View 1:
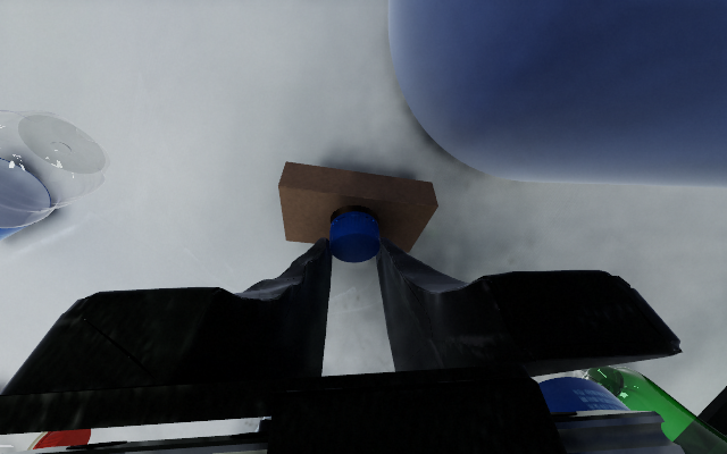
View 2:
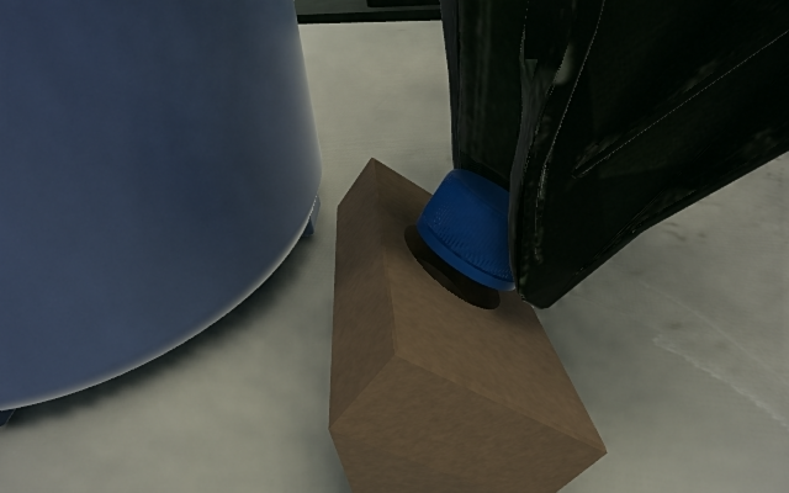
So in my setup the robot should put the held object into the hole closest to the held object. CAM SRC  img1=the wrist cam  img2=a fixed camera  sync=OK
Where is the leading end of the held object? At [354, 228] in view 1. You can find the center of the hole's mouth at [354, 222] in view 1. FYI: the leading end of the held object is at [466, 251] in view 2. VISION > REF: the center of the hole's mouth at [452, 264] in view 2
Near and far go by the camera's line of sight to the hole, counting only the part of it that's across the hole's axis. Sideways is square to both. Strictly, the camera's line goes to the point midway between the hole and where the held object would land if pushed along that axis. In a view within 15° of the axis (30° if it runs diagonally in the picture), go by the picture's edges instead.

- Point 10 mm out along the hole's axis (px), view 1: [354, 235]
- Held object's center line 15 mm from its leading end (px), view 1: [355, 248]
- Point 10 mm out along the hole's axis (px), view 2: [478, 235]
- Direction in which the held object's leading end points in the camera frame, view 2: [-0.49, 0.78, 0.38]
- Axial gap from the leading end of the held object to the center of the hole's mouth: 4.9 mm
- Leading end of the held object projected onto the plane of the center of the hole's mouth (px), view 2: [454, 265]
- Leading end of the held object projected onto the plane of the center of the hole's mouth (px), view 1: [354, 222]

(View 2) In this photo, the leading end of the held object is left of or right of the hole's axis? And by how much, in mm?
Right, 0.5 mm

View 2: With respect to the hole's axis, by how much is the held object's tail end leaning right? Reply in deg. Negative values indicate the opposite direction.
-5

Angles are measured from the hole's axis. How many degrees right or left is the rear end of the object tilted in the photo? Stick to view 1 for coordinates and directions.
3° right.

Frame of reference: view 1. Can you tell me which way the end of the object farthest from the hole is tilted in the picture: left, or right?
Right
